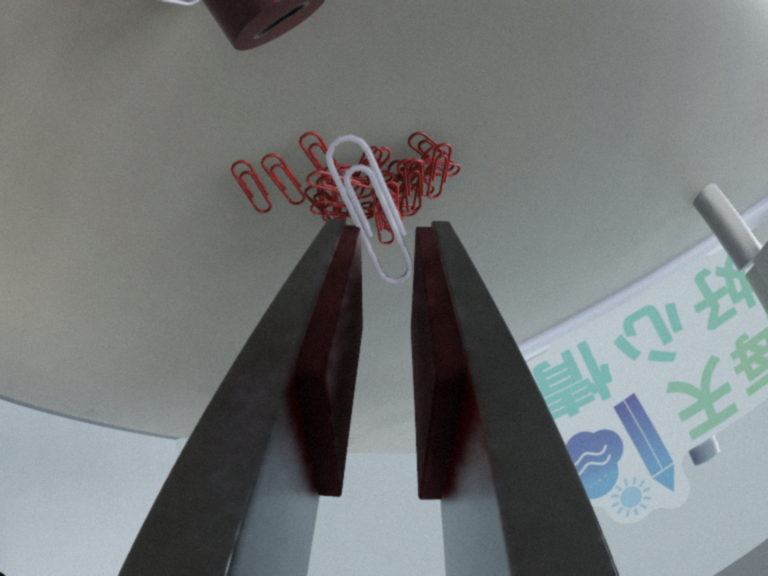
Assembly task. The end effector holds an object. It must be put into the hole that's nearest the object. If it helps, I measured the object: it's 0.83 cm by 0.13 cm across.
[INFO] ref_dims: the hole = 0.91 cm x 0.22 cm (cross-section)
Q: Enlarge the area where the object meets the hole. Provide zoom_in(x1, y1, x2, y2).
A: zoom_in(160, 0, 500, 340)
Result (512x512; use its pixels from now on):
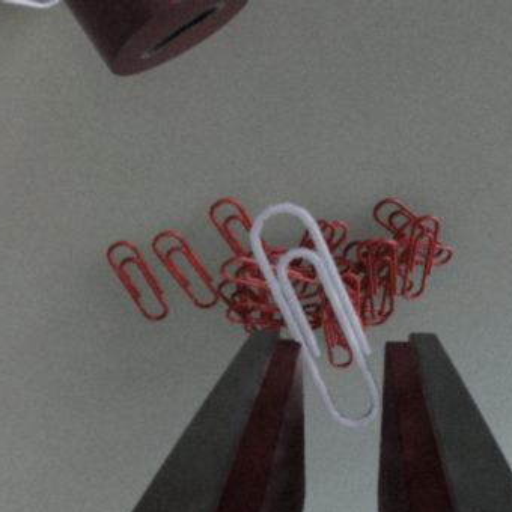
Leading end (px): (269, 205)
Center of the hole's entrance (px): (182, 30)
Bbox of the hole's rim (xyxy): [147, 6, 217, 53]
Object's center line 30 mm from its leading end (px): (367, 422)
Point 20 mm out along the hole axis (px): (276, 175)
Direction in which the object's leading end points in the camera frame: [-0.39, -0.82, -0.42]

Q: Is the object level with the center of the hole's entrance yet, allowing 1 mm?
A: No
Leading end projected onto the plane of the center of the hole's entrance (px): (167, 47)

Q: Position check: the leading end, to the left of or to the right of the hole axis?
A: Left

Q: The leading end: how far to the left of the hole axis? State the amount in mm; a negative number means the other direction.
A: 2.4

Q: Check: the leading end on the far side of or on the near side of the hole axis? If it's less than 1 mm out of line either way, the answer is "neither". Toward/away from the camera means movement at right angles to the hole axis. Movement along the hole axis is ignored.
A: Far side

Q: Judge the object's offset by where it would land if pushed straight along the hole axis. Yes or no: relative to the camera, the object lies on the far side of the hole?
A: Yes

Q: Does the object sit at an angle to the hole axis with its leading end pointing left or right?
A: Right

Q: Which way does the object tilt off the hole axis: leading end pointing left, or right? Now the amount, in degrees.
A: Right, 7 degrees
